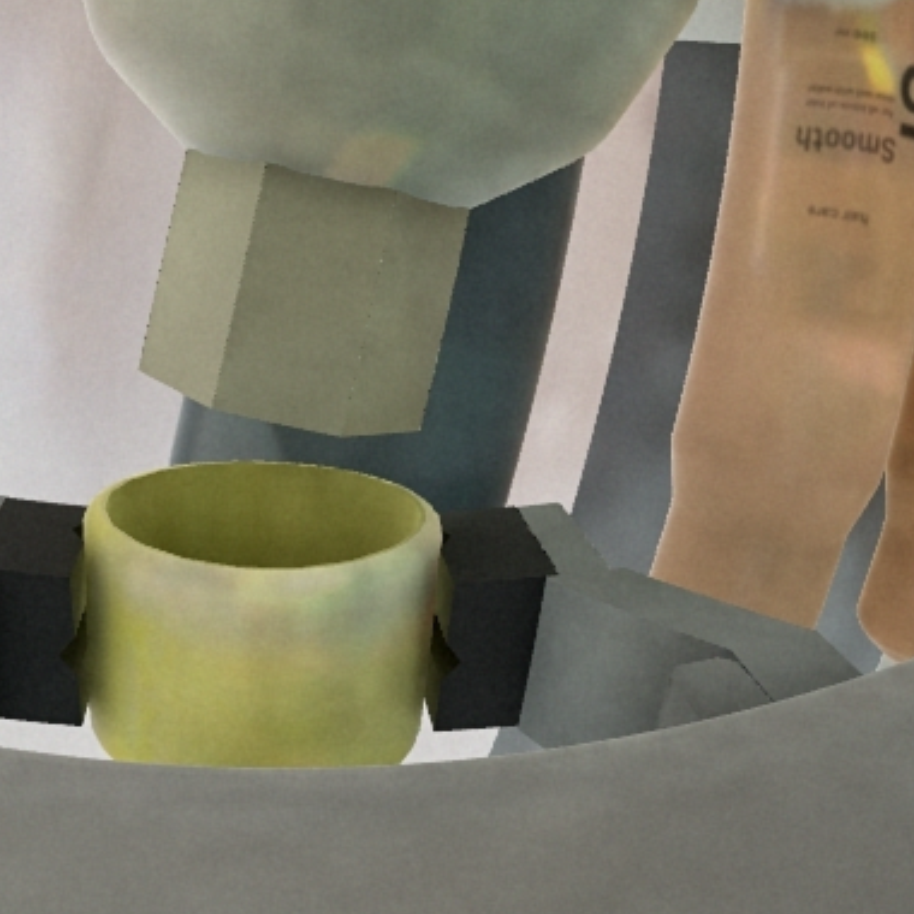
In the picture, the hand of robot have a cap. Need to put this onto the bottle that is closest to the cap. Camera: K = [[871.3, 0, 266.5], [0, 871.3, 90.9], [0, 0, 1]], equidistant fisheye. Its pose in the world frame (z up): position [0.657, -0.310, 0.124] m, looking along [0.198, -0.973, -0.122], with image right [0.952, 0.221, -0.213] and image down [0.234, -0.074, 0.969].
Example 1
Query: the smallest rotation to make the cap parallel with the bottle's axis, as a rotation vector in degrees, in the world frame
[3, -10, 0]
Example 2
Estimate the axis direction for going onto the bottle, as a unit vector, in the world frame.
[0.00, 0.00, -1.00]
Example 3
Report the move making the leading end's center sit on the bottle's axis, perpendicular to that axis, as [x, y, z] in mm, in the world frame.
[0.2, -3.7, 0.0]
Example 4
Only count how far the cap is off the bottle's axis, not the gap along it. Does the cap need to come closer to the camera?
No.
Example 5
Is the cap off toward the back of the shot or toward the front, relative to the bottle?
Toward the front
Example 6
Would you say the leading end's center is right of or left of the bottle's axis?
Right
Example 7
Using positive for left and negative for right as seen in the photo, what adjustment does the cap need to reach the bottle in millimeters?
+0.9 mm
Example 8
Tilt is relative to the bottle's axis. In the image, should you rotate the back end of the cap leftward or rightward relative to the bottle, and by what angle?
Leftward, 10°
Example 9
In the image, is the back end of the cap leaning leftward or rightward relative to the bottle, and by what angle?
Rightward, 10°
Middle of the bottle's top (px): (280, 391)
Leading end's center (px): (263, 506)
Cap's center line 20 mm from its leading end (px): (257, 682)
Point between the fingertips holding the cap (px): (259, 564)
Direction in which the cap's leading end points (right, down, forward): [0.03, -0.99, 0.13]
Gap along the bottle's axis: 10.9 mm
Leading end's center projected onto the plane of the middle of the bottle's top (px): (288, 401)
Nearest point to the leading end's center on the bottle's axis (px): (257, 493)
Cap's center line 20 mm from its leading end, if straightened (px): (221, 677)
